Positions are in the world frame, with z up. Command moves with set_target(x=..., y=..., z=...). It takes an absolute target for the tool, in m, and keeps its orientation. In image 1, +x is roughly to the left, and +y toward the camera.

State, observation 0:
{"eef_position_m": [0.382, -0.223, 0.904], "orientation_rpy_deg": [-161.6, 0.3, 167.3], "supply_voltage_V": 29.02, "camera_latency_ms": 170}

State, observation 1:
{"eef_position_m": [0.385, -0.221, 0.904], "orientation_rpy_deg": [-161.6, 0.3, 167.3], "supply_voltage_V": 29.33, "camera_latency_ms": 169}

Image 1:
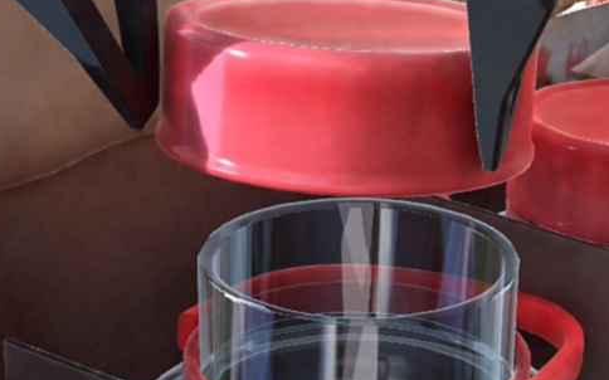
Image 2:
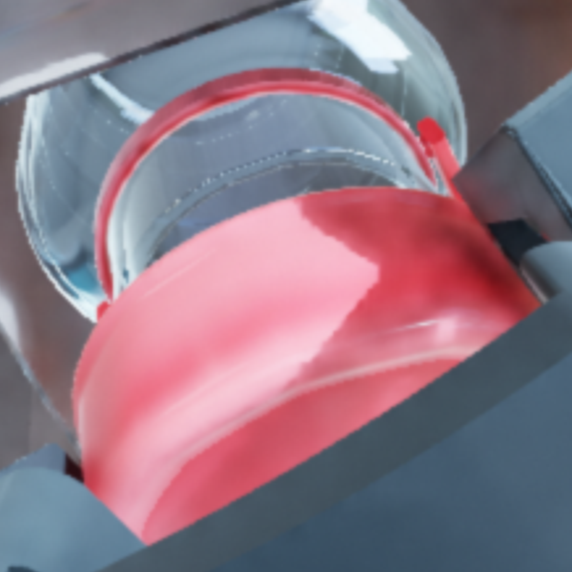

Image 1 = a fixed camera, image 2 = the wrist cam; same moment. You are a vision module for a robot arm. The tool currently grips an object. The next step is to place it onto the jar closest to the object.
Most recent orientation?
[-161.6, 0.3, 167.3]
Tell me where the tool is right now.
[0.385, -0.221, 0.904]
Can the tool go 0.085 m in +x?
set_target(x=0.470, y=-0.221, z=0.904)
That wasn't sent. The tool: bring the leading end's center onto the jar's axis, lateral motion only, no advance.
set_target(x=0.381, y=-0.231, z=0.904)
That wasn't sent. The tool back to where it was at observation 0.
set_target(x=0.382, y=-0.223, z=0.904)
